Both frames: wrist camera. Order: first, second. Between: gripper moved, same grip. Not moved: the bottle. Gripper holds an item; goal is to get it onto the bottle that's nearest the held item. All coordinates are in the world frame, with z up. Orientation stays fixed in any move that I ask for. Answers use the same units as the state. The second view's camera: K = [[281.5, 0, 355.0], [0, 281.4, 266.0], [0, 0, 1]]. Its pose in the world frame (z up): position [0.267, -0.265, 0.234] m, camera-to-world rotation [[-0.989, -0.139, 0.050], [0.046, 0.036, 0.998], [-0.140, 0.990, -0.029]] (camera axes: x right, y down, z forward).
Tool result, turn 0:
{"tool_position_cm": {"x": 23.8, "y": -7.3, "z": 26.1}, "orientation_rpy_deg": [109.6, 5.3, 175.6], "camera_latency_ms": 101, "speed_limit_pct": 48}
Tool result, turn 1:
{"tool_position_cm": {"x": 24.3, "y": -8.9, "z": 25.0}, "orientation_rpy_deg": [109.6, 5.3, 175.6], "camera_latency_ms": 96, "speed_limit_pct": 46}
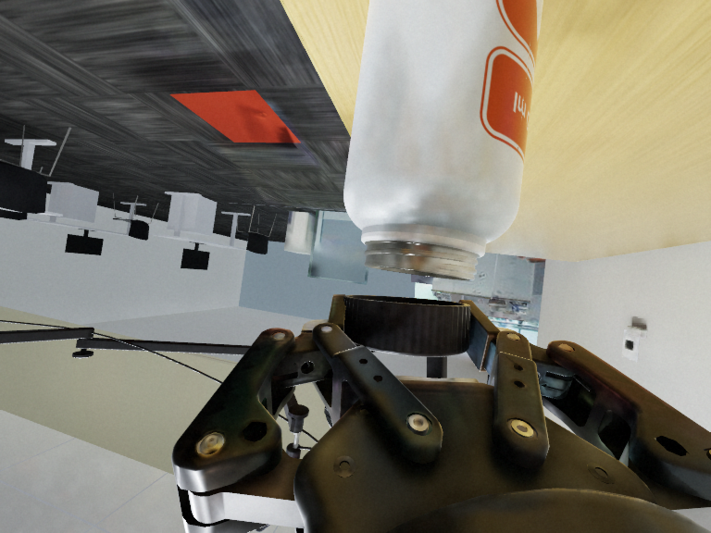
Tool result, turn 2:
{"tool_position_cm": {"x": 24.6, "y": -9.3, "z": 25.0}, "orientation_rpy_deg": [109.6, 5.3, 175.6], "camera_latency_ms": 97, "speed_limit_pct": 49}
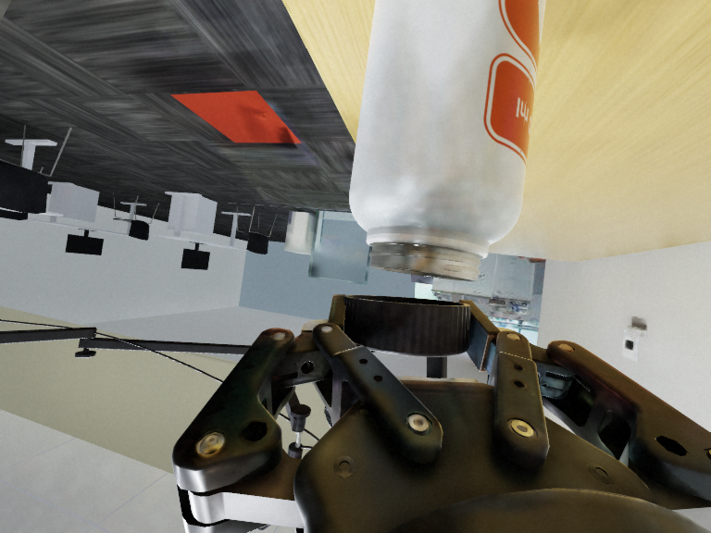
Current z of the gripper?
25.0

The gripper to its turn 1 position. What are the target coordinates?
{"x": 24.3, "y": -8.9, "z": 25.0}
